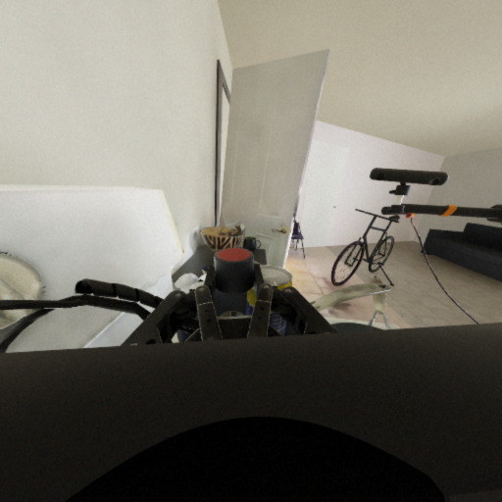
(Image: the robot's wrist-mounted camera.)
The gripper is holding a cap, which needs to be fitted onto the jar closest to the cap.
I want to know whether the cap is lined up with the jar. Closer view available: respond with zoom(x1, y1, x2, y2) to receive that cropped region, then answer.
zoom(150, 230, 290, 370)
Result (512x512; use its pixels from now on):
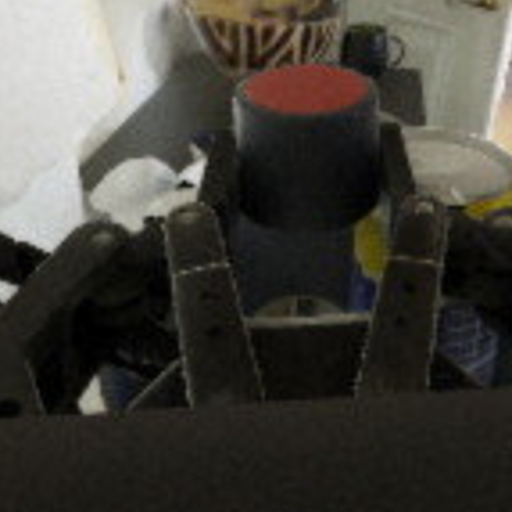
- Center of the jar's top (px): [301, 328]
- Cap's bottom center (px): [309, 191]
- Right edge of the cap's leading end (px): [382, 190]
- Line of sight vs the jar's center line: 50°
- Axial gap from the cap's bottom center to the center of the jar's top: 49 mm
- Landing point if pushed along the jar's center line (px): [301, 324]
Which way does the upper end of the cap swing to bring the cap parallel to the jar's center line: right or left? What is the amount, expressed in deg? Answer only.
4° right
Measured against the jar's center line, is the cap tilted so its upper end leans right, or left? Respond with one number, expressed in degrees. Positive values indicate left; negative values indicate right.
4
